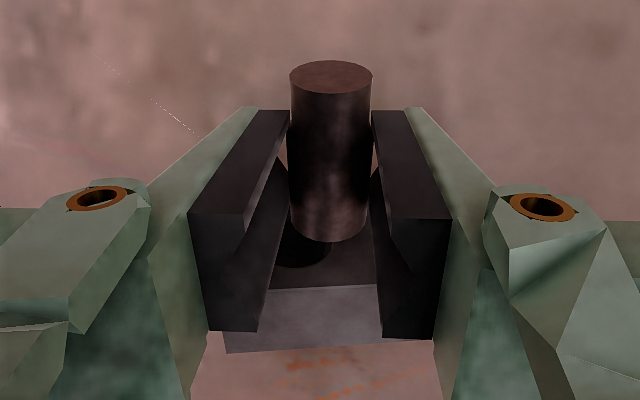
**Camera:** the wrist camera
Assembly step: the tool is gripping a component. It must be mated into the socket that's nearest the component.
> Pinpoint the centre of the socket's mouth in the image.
[293, 234]
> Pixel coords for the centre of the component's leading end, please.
[328, 215]
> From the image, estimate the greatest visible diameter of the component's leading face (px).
76 px
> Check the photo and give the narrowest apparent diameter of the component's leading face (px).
51 px
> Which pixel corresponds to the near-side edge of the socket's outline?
[289, 268]
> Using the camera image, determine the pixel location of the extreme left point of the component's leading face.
[290, 214]
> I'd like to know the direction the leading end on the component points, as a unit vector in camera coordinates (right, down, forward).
[0.00, 0.77, 0.64]
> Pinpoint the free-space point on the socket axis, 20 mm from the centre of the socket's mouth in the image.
[295, 179]
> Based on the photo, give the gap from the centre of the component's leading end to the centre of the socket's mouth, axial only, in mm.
9 mm
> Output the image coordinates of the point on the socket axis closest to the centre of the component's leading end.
[294, 211]
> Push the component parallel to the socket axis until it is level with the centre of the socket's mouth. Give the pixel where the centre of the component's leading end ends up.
[325, 237]
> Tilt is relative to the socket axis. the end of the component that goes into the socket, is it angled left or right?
right
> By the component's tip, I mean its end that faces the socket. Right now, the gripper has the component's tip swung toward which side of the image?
Right
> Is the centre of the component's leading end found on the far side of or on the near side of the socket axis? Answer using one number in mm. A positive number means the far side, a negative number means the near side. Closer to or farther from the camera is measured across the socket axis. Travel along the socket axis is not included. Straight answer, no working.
0
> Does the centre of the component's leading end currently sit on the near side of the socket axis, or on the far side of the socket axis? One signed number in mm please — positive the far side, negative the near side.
0
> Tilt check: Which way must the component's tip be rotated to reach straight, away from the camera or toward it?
The tip must be rotated 3° away from the camera.
